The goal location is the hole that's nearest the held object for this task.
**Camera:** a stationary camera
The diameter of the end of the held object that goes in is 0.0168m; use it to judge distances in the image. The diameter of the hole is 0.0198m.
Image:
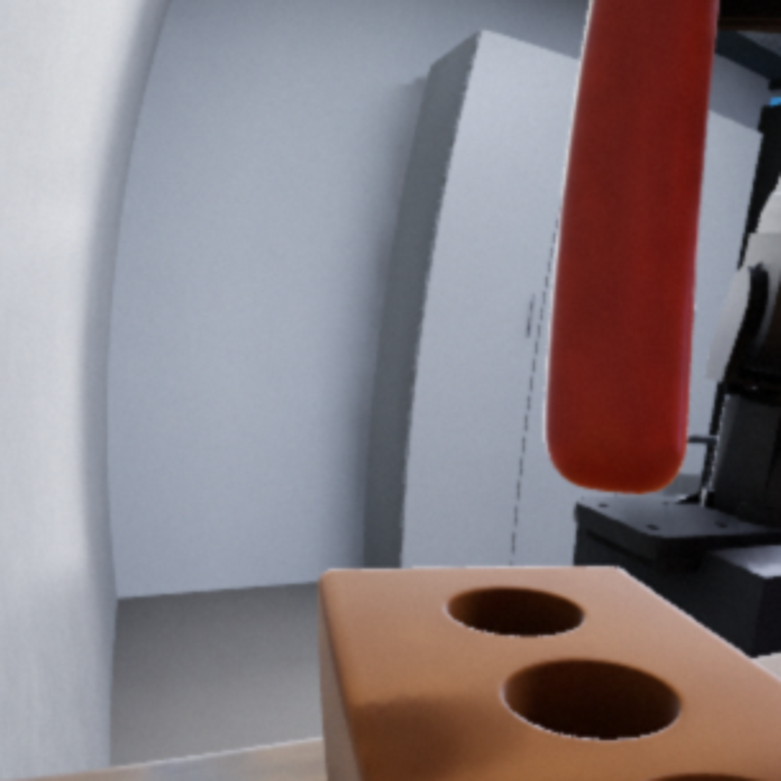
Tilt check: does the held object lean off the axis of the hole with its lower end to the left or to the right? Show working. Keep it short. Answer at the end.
Lower end at [615, 491]
30 mm back along its center line: [644, 198]
If it were straight, that would be at [662, 200]
The difference has a component of 18.6 px to the left
At about 10.03 px/mm, that's 18.6 / 10.03 = 1.9 mm
Its rear end leans asin(1.9 / 30) = 4° that way, so its lower end points to the right
Final answer: right
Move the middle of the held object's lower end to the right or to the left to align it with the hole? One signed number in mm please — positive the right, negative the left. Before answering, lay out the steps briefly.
Lower end at [615, 491], hole at [591, 695]
Gap along the axis ≈ 23.1 mm
Pushed straight in, it lands at [591, 695]
Its miss has a component of 0.0 px to the left
Scale that way ≈ 8.93 px/mm
Offset = 0.0 / 8.93 = 0.0 mm
Final answer: 0.0
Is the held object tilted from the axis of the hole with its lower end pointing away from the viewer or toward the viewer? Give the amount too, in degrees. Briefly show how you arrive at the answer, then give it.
If it were straight, the held object would be seen about 79° from end-on
It's seen about 80° from end-on
Its rear end leans 80 - 79 = 1° away from the viewer, so its lower end points toward the viewer
Final answer: toward, 1°
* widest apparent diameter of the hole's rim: 177 px
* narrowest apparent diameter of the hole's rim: 79 px
